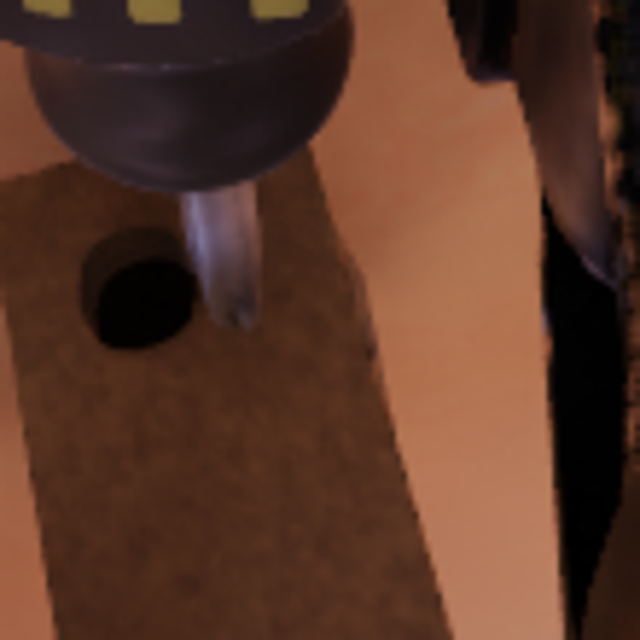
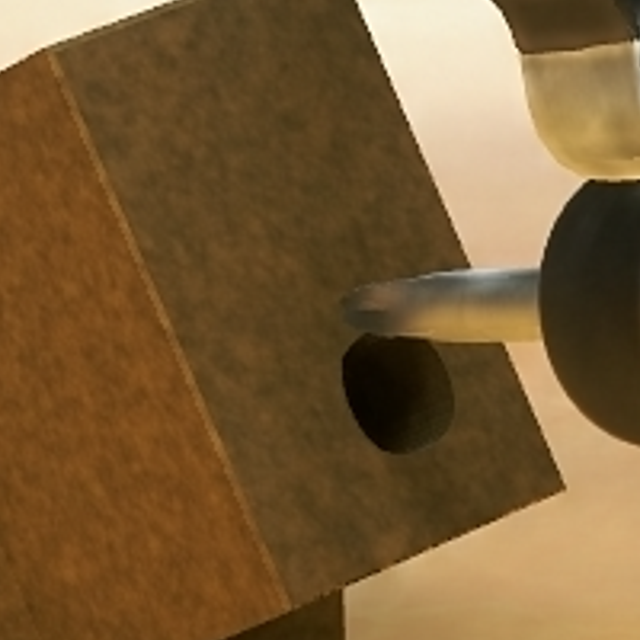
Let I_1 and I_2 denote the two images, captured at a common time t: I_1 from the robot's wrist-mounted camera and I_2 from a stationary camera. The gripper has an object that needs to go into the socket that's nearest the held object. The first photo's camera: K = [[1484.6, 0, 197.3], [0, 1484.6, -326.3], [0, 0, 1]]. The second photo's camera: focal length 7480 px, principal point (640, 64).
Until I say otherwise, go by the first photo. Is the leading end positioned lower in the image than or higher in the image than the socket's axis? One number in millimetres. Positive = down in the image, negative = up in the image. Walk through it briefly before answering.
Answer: Leading end at (240, 319), socket at (137, 287)
Gap along the axis ≈ 10.4 mm
Pushed straight in, it lands at (247, 344)
Its miss has a component of 59.5 px down in the image
Scale that way ≈ 10.98 px/mm
Offset = 59.5 / 10.98 = 5.4 mm
Answer: 5.4
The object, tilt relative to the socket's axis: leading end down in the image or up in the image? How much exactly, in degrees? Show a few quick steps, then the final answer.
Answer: Leading end at (240, 319)
30 mm back along its center line: (208, 129)
If it were straight, that would be at (216, 223)
The difference has a component of 98.6 px up in the image
At about 13.39 px/mm, that's 98.6 / 13.39 = 7.4 mm
Its tail end leans asin(7.4 / 30) = 14° that way, so its leading end points down in the image
Answer: down, 14°
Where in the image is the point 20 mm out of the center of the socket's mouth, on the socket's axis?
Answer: (111, 229)
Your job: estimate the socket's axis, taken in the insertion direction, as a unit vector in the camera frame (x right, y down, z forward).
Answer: [0.08, 0.58, 0.81]
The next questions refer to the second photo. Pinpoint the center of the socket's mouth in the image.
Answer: (397, 389)
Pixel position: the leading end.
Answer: (351, 308)
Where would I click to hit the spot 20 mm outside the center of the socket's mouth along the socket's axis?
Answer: (525, 331)
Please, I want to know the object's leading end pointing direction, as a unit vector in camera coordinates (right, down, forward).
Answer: [-0.63, 0.04, 0.78]
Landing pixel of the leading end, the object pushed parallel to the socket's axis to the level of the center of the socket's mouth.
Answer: (286, 339)
